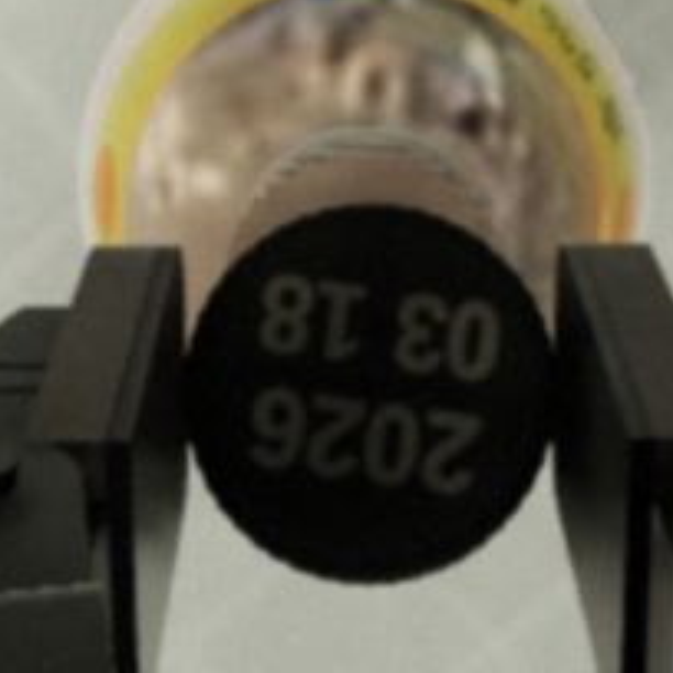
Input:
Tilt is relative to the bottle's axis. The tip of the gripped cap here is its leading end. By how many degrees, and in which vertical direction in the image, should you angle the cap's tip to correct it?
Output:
18° up
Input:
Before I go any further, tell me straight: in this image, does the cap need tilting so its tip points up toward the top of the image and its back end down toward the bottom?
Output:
Yes
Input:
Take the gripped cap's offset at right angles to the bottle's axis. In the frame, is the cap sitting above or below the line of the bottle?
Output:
Below
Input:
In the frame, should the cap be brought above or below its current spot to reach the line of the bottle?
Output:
Above
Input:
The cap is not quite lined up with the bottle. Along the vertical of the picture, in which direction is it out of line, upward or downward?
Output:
Downward
